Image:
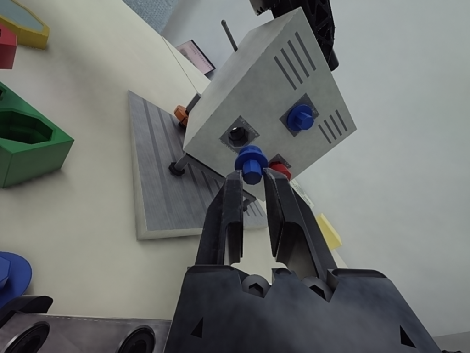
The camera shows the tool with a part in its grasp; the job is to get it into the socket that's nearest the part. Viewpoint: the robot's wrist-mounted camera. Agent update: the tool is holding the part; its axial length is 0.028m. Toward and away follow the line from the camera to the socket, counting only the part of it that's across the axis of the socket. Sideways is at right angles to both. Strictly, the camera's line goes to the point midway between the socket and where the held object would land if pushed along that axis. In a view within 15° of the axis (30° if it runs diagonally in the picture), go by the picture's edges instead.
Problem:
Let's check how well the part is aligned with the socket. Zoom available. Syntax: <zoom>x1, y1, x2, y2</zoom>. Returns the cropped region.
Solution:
<zoom>200, 100, 300, 200</zoom>
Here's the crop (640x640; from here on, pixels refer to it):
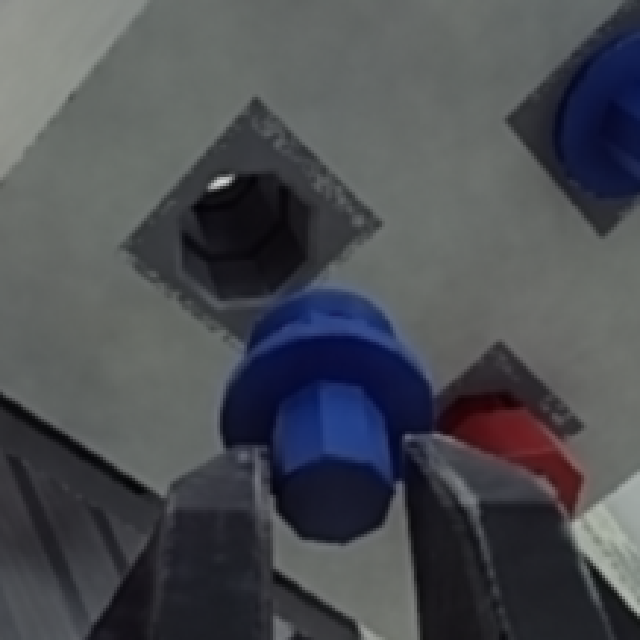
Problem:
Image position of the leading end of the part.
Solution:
[319, 348]
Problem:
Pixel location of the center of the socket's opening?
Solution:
[247, 241]
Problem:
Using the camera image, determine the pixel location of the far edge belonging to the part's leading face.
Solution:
[344, 403]
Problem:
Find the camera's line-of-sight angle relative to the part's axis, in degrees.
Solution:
32
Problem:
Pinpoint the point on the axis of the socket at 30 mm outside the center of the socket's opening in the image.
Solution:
[296, 345]
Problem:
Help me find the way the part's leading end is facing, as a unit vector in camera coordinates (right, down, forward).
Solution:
[0.02, -0.64, 0.77]
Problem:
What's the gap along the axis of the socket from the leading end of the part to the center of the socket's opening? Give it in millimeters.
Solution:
32.0 mm
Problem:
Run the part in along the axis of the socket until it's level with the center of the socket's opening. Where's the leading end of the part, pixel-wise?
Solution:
[264, 237]
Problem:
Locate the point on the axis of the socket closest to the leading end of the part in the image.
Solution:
[299, 353]
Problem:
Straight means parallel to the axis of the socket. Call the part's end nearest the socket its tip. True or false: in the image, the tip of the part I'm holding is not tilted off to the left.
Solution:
True
